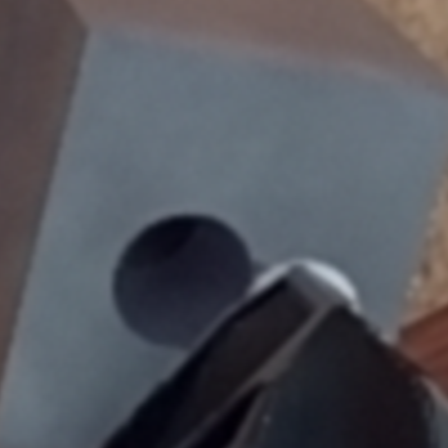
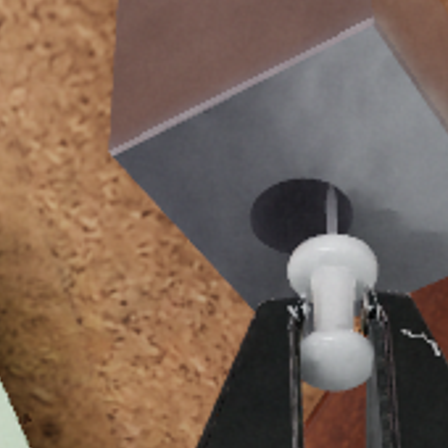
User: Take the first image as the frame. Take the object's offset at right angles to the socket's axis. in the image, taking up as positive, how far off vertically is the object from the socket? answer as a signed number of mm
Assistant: +1.0 mm
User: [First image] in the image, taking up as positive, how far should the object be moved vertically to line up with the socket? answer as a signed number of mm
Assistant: -1.0 mm
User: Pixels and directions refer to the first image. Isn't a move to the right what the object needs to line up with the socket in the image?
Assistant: No
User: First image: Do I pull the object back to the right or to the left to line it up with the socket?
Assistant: left
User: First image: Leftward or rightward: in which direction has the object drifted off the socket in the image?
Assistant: Rightward
